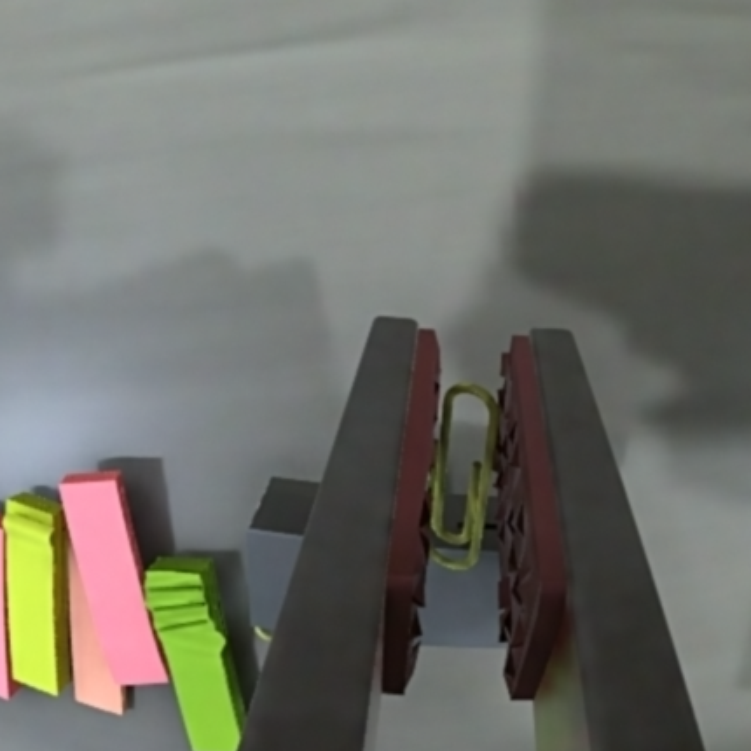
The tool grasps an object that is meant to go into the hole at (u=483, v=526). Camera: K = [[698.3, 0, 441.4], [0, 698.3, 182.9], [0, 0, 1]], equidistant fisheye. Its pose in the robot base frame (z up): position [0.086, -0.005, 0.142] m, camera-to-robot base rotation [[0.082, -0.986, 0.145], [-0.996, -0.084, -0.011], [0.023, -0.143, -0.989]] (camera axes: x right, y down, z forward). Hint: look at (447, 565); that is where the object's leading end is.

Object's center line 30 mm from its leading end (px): (466, 403)
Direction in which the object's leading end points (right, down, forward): [-0.07, 0.94, 0.32]
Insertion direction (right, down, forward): [-0.08, 0.99, 0.08]
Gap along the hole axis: 2.6 mm
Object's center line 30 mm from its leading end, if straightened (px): (467, 375)
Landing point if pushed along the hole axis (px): (445, 579)
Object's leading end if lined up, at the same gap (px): (484, 513)
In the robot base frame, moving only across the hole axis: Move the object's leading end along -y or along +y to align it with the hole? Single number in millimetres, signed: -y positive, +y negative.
+6.3
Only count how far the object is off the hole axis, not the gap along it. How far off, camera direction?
16.2 mm too close to the camera.
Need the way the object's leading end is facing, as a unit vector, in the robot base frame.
[-0.89, -0.01, -0.45]
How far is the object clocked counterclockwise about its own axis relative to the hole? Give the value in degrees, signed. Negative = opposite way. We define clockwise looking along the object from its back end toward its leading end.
-26
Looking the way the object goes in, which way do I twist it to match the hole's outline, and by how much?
Counterclockwise, 26°
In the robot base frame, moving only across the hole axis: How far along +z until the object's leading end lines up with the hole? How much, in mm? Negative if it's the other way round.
-15.2
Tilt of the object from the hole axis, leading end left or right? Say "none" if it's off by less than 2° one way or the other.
none
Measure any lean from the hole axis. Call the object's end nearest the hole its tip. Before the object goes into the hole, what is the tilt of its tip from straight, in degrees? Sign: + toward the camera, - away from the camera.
-14°
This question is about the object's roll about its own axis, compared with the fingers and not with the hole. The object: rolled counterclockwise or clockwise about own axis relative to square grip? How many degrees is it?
Clockwise, 24°
